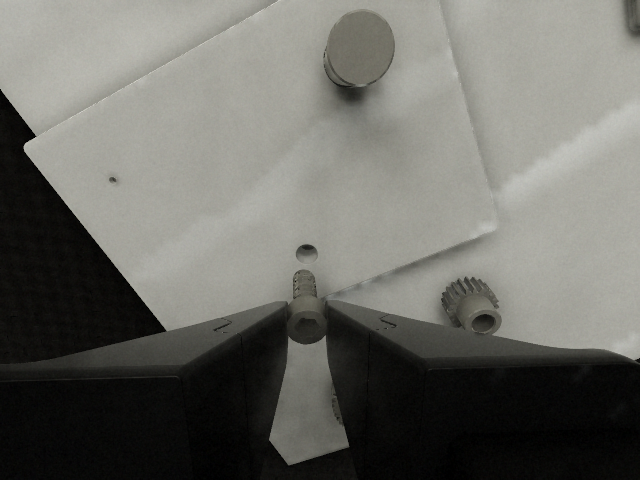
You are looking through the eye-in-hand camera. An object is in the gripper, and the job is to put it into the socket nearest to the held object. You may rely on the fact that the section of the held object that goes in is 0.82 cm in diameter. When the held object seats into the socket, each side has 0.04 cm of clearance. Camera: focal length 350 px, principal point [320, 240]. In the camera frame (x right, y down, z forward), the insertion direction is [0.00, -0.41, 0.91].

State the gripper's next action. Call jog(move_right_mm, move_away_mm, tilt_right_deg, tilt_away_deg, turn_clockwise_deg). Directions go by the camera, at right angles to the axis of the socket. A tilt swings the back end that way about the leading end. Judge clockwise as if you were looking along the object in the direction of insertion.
jog(0.4, -1.8, -4, 0, 0)
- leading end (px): [303, 278]
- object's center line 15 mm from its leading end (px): [305, 302]
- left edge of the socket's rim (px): [295, 253]
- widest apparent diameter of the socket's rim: 22 px
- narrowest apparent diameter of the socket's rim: 19 px
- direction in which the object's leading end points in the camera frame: [-0.08, -0.41, 0.91]
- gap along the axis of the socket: 16.6 mm
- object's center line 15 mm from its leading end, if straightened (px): [302, 302]
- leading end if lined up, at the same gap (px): [305, 274]
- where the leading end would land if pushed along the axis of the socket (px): [305, 258]
